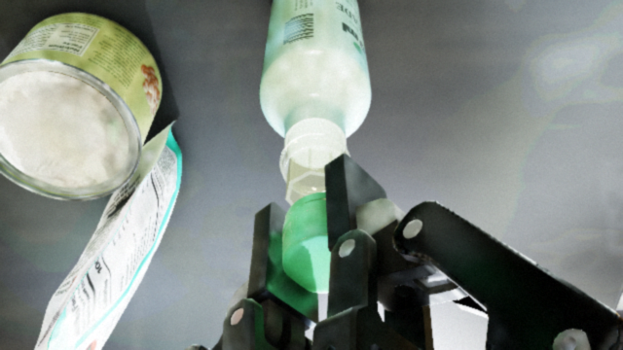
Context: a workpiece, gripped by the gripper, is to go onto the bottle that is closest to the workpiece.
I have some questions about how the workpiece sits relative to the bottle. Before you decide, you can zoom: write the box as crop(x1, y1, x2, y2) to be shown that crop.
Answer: crop(200, 100, 420, 320)
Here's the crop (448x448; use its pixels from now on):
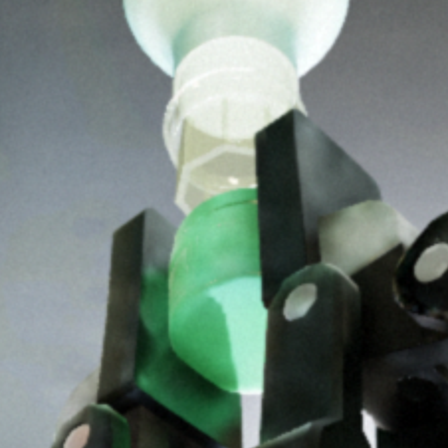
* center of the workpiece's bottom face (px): (255, 250)
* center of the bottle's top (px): (236, 193)
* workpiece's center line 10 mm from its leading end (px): (256, 296)
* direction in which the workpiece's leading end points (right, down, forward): [0.00, -0.60, 0.80]
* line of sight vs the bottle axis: 39°
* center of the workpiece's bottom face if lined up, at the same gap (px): (236, 272)
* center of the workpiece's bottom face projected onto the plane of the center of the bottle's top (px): (253, 172)
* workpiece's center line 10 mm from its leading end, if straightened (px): (256, 296)
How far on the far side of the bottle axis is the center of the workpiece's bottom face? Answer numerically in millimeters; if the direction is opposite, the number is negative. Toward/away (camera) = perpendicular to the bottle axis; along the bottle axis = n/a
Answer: -4
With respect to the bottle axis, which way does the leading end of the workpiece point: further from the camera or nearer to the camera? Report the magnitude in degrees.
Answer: 0°
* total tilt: 0°
